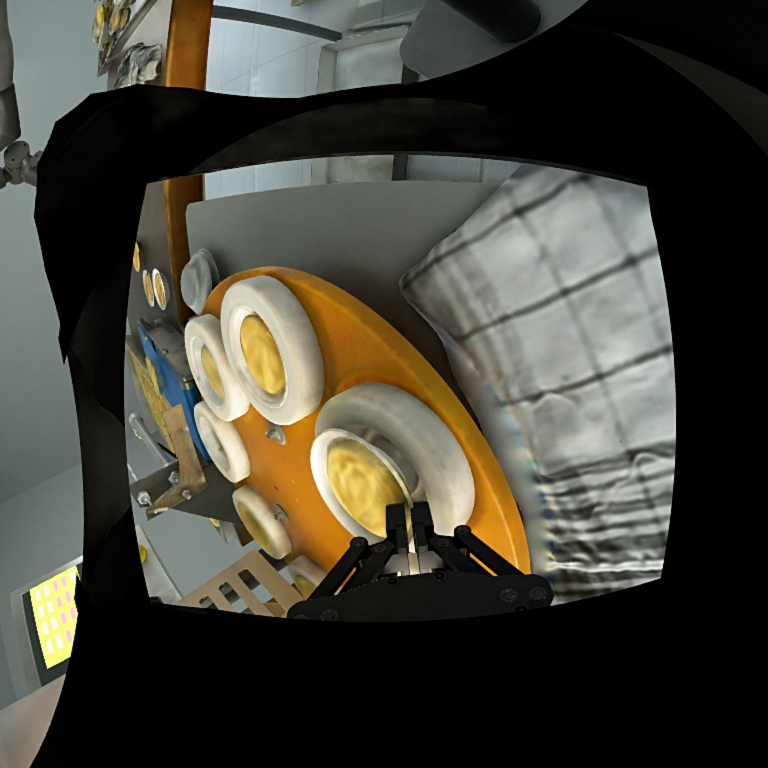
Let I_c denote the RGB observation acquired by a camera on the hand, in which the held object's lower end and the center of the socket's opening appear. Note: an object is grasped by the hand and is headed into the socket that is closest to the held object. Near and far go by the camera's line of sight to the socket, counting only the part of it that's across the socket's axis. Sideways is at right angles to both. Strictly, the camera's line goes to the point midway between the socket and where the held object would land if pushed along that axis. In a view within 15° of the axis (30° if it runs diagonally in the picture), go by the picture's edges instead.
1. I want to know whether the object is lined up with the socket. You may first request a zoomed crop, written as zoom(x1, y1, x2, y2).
zoom(260, 360, 460, 560)
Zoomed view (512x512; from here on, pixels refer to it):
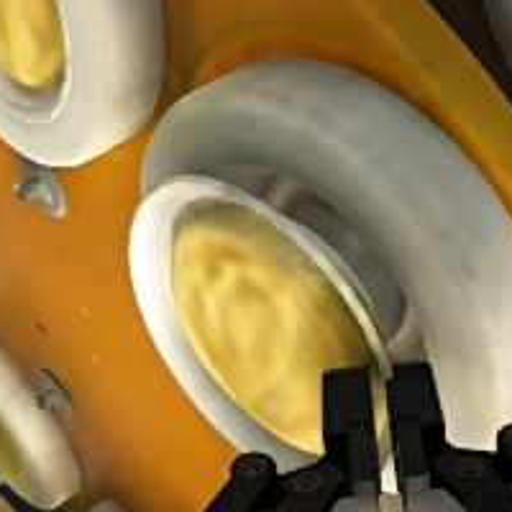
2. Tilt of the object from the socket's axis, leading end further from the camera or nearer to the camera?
Further
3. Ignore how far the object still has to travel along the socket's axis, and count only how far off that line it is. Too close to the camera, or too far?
Too close.
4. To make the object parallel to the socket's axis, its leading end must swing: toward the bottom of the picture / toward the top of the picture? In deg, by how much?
0 degrees
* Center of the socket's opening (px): [297, 313]
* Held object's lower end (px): [297, 310]
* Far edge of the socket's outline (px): [237, 357]
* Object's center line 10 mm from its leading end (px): [265, 334]
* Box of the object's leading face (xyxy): [215, 205, 390, 405]
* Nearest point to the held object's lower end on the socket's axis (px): [290, 318]
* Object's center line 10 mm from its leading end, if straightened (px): [264, 334]
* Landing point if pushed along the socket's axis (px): [305, 304]
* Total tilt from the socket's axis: 2 degrees
